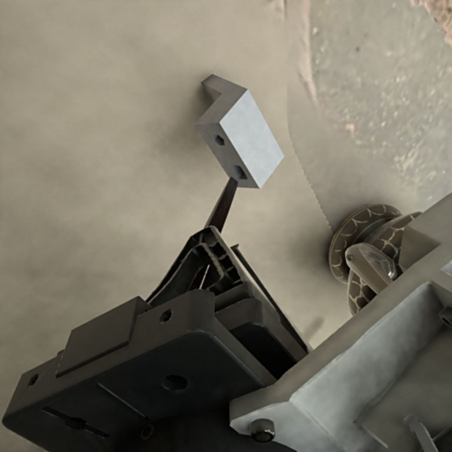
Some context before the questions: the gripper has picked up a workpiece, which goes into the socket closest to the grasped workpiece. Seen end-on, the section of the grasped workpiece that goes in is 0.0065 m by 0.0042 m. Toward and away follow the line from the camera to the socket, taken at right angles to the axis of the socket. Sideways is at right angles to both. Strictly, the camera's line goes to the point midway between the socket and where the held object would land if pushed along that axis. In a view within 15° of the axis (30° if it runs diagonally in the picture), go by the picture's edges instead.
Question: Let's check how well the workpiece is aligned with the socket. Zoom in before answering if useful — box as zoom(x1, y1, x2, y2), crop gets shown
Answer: zoom(180, 120, 280, 220)
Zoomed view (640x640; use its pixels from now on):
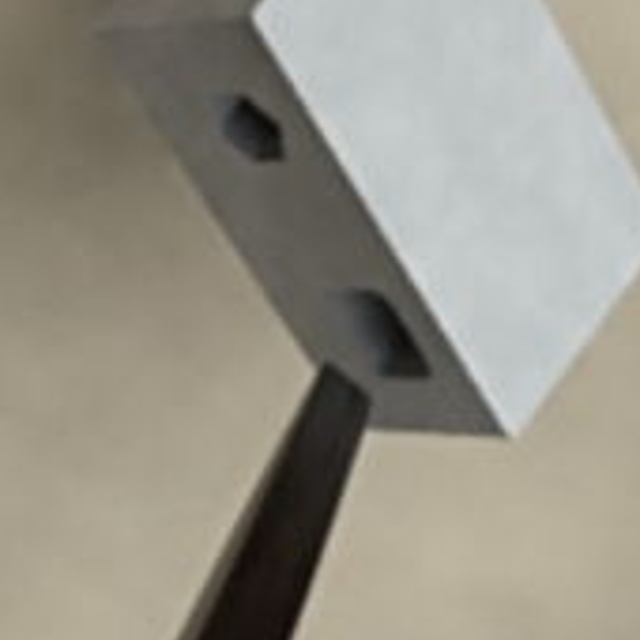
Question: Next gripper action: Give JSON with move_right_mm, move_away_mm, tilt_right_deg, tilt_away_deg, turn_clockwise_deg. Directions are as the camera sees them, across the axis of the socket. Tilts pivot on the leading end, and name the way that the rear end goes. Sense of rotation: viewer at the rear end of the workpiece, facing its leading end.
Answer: {"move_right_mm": -0.4, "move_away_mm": -2.8, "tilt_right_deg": -11, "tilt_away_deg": 13, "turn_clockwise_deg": 21}
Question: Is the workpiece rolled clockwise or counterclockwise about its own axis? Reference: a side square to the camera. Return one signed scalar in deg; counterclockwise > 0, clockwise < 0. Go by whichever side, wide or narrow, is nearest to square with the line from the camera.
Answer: -22.4
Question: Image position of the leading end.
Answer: (348, 380)
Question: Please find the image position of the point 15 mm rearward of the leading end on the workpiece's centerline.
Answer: (292, 509)
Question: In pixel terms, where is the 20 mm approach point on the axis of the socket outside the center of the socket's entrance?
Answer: (244, 505)
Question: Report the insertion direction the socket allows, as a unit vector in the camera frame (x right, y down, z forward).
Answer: [0.55, -0.73, 0.41]
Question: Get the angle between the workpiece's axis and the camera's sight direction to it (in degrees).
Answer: 48.1
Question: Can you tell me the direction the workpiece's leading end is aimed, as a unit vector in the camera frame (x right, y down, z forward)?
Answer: [0.31, -0.75, 0.59]
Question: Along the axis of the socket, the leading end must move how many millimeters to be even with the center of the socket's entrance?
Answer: 3.6 mm
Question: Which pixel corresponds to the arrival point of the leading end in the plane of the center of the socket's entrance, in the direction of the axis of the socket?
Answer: (371, 351)
